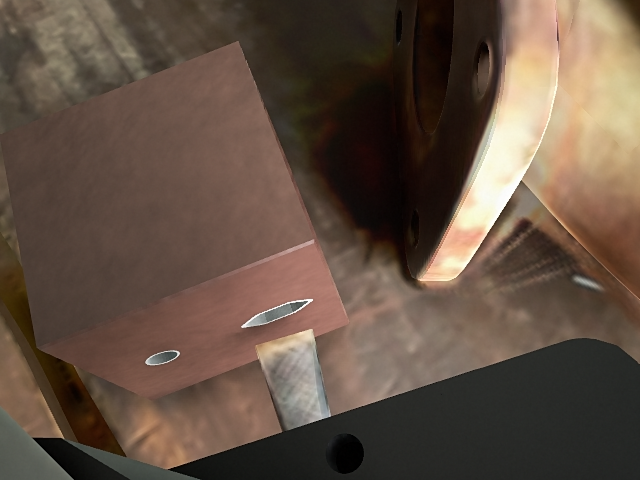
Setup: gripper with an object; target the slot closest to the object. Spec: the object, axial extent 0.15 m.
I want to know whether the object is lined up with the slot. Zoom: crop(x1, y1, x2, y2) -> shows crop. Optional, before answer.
crop(170, 280, 330, 440)
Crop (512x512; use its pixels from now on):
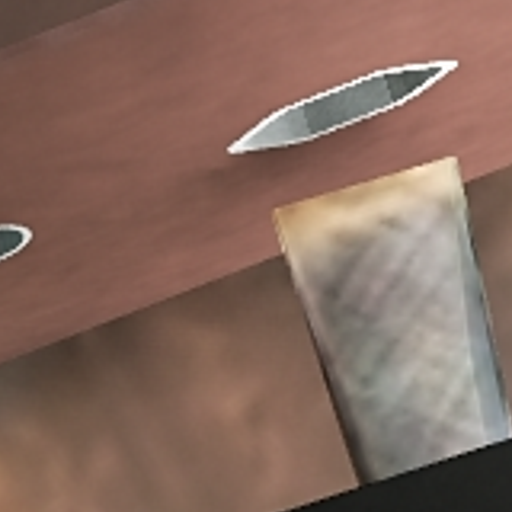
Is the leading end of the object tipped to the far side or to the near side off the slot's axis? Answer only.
far side
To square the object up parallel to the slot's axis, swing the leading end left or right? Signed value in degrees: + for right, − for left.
-3.4
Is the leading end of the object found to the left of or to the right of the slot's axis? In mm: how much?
0 mm
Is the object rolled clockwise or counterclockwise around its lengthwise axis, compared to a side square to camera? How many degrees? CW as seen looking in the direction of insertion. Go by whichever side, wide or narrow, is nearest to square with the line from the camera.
2.5° counterclockwise
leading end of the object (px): [363, 185]
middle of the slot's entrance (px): [342, 106]
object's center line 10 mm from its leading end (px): [392, 291]
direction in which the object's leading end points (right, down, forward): [-0.26, -0.81, 0.53]
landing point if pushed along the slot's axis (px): [338, 108]
